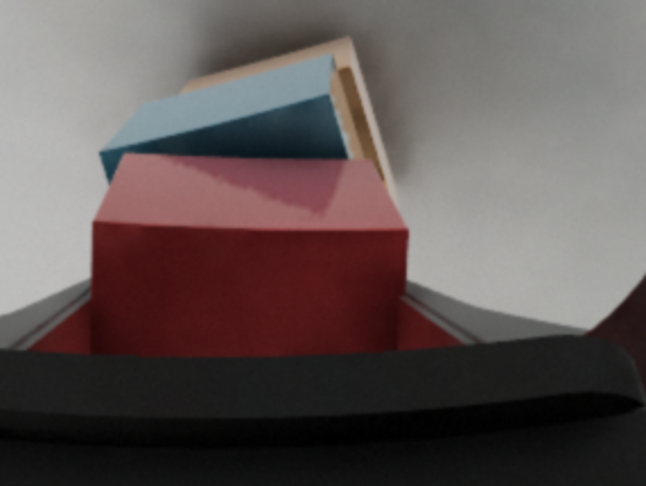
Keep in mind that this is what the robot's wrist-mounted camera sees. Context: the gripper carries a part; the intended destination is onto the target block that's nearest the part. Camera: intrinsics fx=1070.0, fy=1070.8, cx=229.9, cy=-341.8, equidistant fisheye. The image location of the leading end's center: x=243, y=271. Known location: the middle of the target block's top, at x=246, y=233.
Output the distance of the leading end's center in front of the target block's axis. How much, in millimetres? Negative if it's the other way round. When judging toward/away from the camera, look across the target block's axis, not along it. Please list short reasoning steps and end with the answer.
Leading end at x=243, y=271, target block at x=246, y=233
Gap along the axis ≈ 4.0 mm
Pushed straight on, it lands at x=246, y=262
Its miss has a component of 28.2 px away from the viewer
Scale that way ≈ 5.4 px/mm
Offset = 28.2 / 5.4 = 5.2 mm
Final answer: -5.2
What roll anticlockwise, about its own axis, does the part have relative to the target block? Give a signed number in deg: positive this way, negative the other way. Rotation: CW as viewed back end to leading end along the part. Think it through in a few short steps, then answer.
Across its leading end, its midline runs from x=121, y=265 to x=365, y=271
Matched to the target block, that would run from x=126, y=299 to x=361, y=237
So it's rolled about 18° clockwise
Final answer: -18
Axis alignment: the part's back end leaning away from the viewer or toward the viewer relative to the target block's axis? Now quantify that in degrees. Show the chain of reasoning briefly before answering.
Leading end at x=243, y=271
30 mm back along its center line: x=244, y=340
If it were straight, that would be at x=222, y=346
The difference has a component of 10.9 px toward the viewer
At about 6.22 px/mm, that's 10.9 / 6.22 = 1.8 mm
Its back end leans asin(1.8 / 30) = 3° that way, so its leading end points away from the viewer
Final answer: 3° toward
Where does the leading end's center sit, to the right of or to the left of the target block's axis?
Right
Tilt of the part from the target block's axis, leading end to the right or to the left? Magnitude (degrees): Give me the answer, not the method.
5° left
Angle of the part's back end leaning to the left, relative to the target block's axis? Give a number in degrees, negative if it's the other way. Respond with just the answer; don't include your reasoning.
-5
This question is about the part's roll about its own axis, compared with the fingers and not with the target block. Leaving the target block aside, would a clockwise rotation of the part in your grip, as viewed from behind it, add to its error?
Yes
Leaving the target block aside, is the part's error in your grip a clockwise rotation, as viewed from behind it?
Yes
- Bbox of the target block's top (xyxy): [96, 92, 395, 359]
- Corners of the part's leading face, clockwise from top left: x=124, y=152, x=371, y=158, x=359, y=376, x=119, y=370
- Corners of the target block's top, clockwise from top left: x=96, y=151, x=329, y=92, x=395, y=306, x=166, y=359
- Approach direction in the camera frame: [0.11, 0.19, 0.98]
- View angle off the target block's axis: 20°
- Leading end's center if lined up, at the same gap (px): x=243, y=241
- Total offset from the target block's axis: 5.4 mm
